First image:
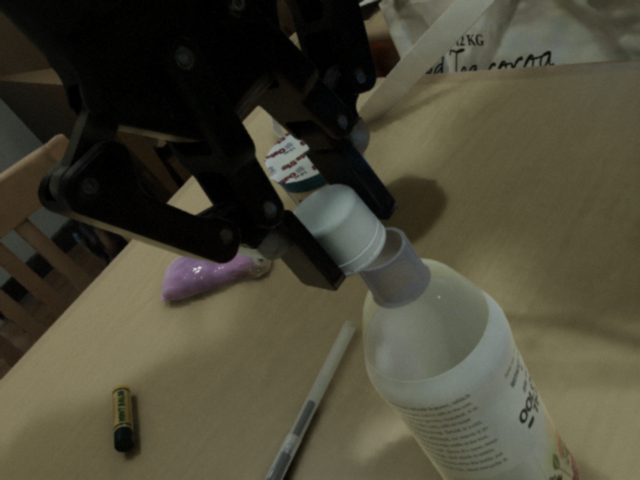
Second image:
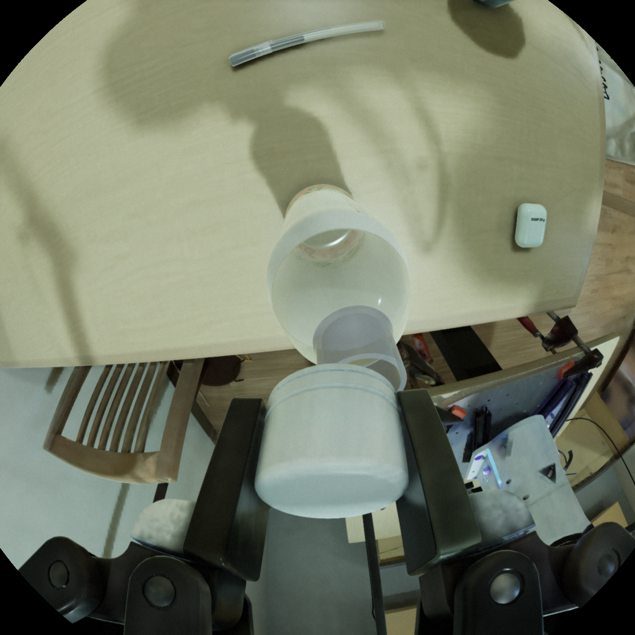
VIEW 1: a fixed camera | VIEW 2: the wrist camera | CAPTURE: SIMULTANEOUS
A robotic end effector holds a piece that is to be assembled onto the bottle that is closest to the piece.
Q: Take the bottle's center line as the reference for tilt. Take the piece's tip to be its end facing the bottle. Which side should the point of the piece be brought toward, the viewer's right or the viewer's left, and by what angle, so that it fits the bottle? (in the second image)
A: The viewer's left, 3°
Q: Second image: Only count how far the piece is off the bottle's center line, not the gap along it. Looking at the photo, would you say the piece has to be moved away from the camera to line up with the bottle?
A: Yes
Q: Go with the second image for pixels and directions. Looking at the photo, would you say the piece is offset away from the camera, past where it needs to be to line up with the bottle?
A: No
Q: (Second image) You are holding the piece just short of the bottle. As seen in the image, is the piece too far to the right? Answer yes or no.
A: No
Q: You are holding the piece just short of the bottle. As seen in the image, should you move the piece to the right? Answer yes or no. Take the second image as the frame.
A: Yes
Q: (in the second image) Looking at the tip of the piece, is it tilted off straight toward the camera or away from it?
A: Away
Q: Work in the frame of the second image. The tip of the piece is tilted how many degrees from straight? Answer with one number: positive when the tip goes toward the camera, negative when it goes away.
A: -3°
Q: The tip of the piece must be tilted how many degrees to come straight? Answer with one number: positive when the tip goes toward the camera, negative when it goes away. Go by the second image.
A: +3°
